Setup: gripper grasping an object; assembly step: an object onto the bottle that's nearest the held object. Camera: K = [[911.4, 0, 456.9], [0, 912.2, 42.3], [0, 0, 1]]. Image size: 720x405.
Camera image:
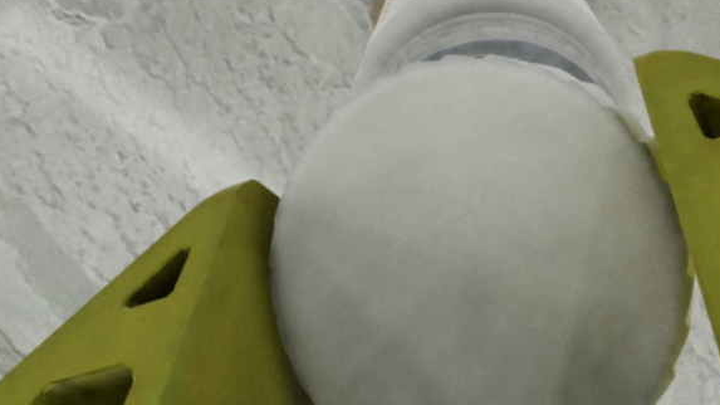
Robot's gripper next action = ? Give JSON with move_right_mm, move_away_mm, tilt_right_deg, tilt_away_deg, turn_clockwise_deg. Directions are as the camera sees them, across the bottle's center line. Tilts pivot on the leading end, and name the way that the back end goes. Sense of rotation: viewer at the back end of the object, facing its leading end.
{"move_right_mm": 0.1, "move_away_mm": -0.2, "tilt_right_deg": 13, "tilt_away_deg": 20, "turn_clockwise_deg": 0}
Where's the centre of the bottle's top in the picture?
[495, 169]
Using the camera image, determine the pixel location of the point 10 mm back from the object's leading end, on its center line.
[479, 264]
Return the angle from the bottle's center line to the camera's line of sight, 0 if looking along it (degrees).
23
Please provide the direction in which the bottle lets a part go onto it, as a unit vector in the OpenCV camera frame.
[0.01, -0.26, 0.97]
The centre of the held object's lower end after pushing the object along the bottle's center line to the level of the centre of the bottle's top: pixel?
[494, 170]
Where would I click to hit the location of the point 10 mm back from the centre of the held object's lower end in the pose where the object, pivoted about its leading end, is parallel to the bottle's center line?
[504, 298]
